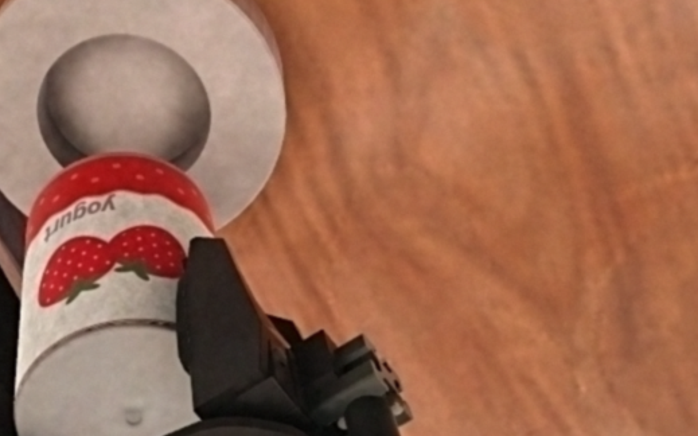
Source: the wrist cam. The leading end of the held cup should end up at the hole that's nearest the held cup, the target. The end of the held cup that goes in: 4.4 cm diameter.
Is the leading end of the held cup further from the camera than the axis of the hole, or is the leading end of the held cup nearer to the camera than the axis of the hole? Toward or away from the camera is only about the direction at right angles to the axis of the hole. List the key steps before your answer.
Leading end at (119, 229), hole at (122, 116)
Gap along the axis ≈ 31.2 mm
Pushed straight in, it lands at (132, 167)
Its miss has a component of 48.1 px further from the camera
Scale that way ≈ 3.42 px/mm
Offset = 48.1 / 3.42 = 14.1 mm
So: Further

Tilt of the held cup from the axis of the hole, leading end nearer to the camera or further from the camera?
Nearer

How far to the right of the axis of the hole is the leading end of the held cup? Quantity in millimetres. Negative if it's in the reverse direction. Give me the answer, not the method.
5.6

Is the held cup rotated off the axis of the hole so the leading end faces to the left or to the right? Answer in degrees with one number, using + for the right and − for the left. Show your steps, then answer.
Leading end at (119, 229)
50 mm back along its center line: (131, 380)
If it were straight, that would be at (90, 363)
The difference has a component of 43.4 px to the right
At about 5.19 px/mm, that's 43.4 / 5.19 = 8.4 mm
Its rear end leans asin(8.4 / 50) = 10° that way, so its leading end points to the left
So: -10

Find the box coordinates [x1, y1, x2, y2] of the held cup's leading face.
[28, 150, 210, 301]

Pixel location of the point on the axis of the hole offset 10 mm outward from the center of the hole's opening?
(118, 132)

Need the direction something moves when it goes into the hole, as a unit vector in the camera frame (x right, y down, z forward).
[0.13, -0.40, 0.91]

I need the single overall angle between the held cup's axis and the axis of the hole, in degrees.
10
